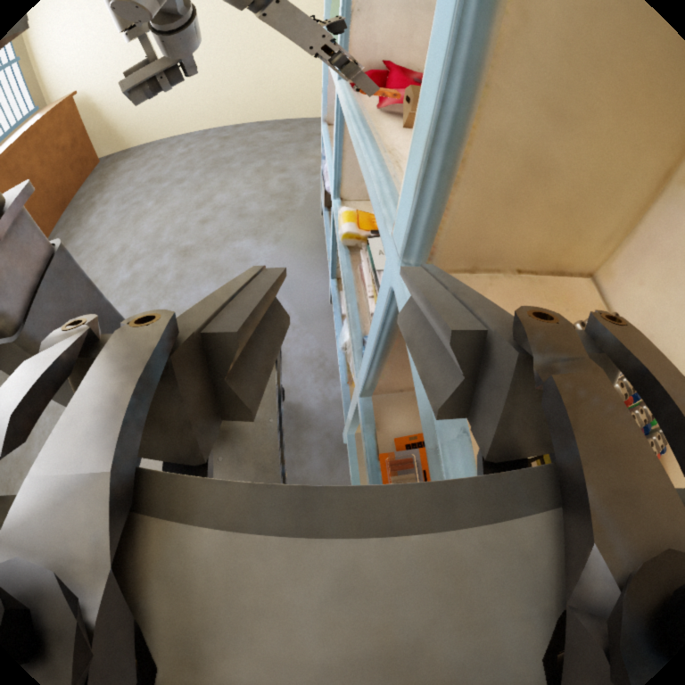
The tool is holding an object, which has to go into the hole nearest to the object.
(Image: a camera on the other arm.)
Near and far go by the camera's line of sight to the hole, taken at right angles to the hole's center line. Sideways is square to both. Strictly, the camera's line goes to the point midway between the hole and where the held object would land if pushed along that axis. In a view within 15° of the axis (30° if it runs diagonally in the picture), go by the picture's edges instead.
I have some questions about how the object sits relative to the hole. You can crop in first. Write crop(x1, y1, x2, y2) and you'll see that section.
crop(330, 50, 430, 150)
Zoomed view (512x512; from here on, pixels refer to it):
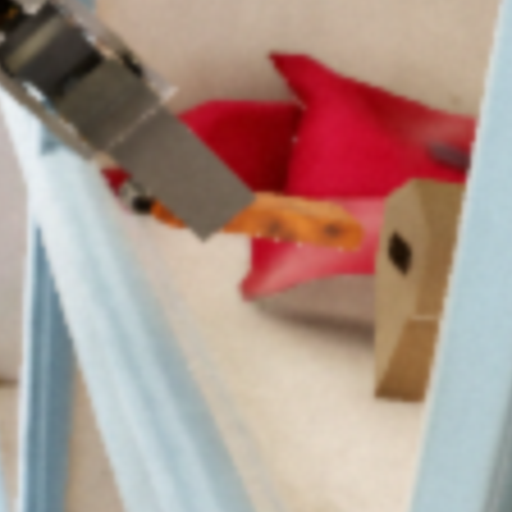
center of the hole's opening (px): x=399, y=253
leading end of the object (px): x=347, y=227
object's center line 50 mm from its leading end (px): x=210, y=208
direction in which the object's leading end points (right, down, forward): [0.93, -0.20, 0.30]
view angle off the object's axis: 60°
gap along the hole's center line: 16 mm
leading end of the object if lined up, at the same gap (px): x=353, y=248
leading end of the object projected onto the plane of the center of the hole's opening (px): x=393, y=232
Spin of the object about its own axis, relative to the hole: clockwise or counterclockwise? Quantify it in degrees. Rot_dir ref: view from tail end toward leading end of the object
Unclear from this view: somewhere between 9° clockwise and 24° counterclockwise. I'd look again from closer, or from another side.
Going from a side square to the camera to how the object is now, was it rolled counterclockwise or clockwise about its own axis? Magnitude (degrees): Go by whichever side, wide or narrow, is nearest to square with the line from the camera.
Hard to tell from this view: probably between 39° clockwise and 6° clockwise. A closer look or another angle would help.
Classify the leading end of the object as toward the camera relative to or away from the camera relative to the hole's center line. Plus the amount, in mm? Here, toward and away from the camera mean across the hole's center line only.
Hard to tell from this view: probably between 5 mm away and 26 mm away. I'd look again from closer, or from another side.
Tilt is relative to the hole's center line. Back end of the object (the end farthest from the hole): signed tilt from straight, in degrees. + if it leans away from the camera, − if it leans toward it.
-14°
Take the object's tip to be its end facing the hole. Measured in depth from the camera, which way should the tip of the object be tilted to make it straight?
Toward the camera
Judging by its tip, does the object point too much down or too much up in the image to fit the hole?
down
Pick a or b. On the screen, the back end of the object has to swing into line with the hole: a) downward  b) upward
a
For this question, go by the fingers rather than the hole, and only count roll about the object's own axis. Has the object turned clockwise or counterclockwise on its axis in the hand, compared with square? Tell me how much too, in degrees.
Unclear from this view: probably between 11° clockwise and 22° counterclockwise. I'd look again from closer, or from another side.
